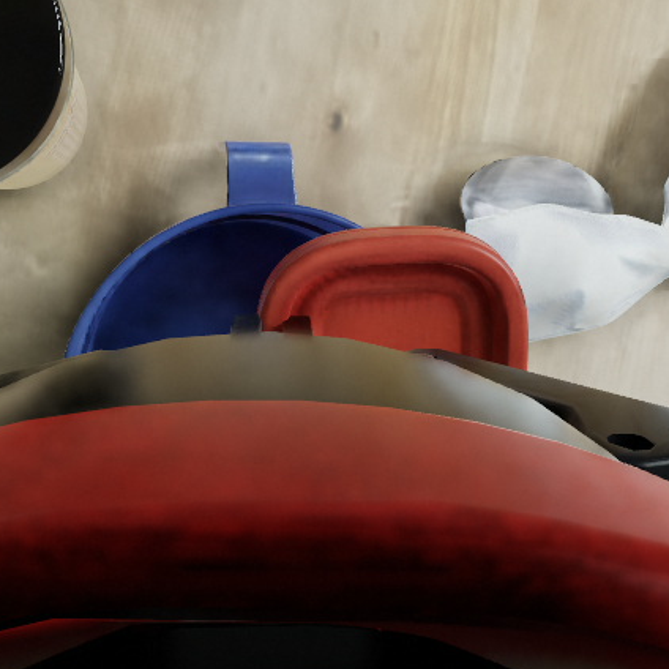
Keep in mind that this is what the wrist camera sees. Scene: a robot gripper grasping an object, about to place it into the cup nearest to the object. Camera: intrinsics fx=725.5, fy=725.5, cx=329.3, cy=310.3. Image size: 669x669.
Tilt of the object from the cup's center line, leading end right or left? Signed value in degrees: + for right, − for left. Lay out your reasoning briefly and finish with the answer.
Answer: Leading end at (383, 362)
10 mm back along its center line: (389, 377)
If it were straight, that would be at (397, 371)
The difference has a component of 7.5 px left
At about 3.86 px/mm, that's 7.5 / 3.86 = 1.9 mm
Its rear end leans asin(1.9 / 10) = 11° that way, so its leading end points right
Final answer: 11

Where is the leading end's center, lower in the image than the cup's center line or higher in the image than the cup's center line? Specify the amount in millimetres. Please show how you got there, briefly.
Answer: Leading end at (383, 362), cup at (270, 407)
Gap along the axis ≈ 11.5 mm
Pushed straight in, it lands at (369, 353)
Its miss has a component of 46.7 px up in the image
Scale that way ≈ 3.61 px/mm
Offset = 46.7 / 3.61 = 12.9 mm
Final answer: 12.9 mm higher

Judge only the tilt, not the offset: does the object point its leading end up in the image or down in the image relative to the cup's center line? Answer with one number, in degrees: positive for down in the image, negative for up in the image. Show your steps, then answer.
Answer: Leading end at (383, 362)
10 mm back along its center line: (389, 377)
If it were straight, that would be at (397, 371)
The difference has a component of 5.7 px down in the image
At about 3.98 px/mm, that's 5.7 / 3.98 = 1.4 mm
Its rear end leans asin(1.4 / 10) = 8° that way, so its leading end points up in the image
Final answer: -8

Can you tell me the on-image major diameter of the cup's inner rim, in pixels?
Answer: 392

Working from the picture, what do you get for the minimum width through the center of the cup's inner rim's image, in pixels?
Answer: 365

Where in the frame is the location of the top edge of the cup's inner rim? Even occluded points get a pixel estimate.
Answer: (268, 210)

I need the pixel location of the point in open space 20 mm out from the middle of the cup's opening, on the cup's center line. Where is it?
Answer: (286, 430)

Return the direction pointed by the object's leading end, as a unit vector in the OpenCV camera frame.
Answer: [-0.07, -0.30, 0.95]
